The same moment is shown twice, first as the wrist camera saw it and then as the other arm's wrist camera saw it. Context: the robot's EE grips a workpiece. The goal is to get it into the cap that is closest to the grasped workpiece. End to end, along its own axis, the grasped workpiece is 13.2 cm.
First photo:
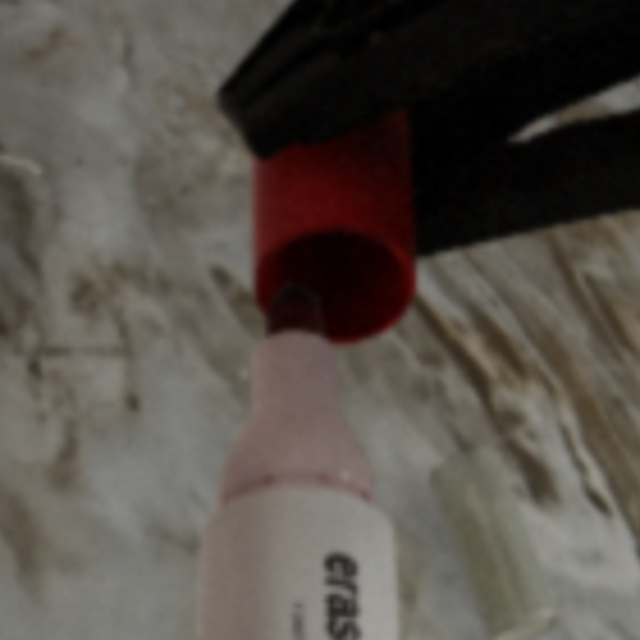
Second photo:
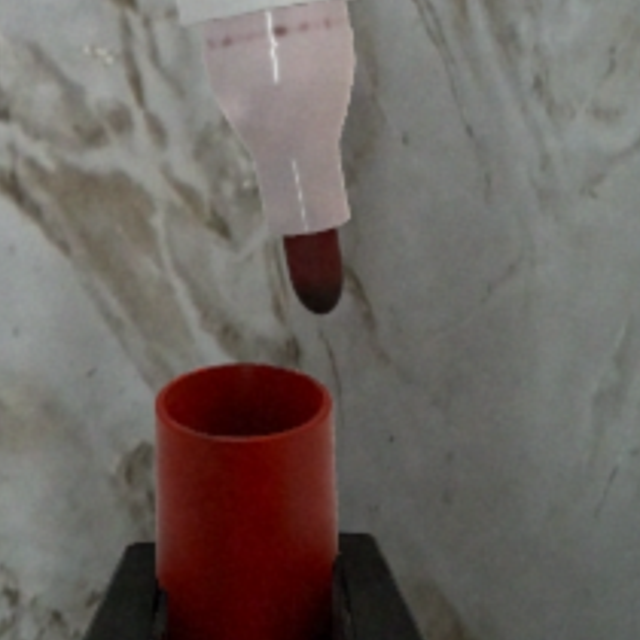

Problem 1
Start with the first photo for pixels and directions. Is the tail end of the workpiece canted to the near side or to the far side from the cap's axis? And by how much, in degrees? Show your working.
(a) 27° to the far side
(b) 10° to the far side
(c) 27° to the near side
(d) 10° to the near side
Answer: If it were straight, the workpiece would be seen about 39° from end-on
It's seen about 49° from end-on
Its tail end leans 49 - 39 = 10° to the far side, so its leading end points to the near side
So: b

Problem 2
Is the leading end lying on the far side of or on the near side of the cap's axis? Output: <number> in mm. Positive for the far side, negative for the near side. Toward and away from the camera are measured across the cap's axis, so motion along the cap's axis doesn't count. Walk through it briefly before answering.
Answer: The first photo: leading end at [294, 288], cap at [334, 287]
The second photo: leading end at [323, 314], cap at [243, 398]
Let g be the gap along the axis, d the offset away from the first photo's camera, and s the offset to the right in the first photo
s ≈ -3.7 mm
In the first photo it looks -0.1 mm out along the axis: 0.63 g + 0.78 d + 0.02 s = -0.1
In the second photo it looks 6.8 mm out along the axis: 0.9 g + 0.2 d - 0.38 s = 6.8
Solving: g = 7.3 mm, d = -5.9 mm
So: -5.9

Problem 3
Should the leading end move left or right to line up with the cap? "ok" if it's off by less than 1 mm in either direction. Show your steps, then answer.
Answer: Leading end at [294, 288], cap at [334, 287]
Gap along the axis ≈ 7.4 mm
Pushed straight in, it lands at [293, 240]
Its miss has a component of 40.1 px left
Scale that way ≈ 10.71 px/mm
Offset = 40.1 / 10.71 = 3.7 mm
So: Right
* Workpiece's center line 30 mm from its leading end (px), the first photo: [297, 574]
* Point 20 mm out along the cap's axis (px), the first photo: [340, 429]
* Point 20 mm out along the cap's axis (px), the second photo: [240, 174]
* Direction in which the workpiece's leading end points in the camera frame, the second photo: [0.17, 0.98, 0.05]
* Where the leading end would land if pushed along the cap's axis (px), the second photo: [323, 395]
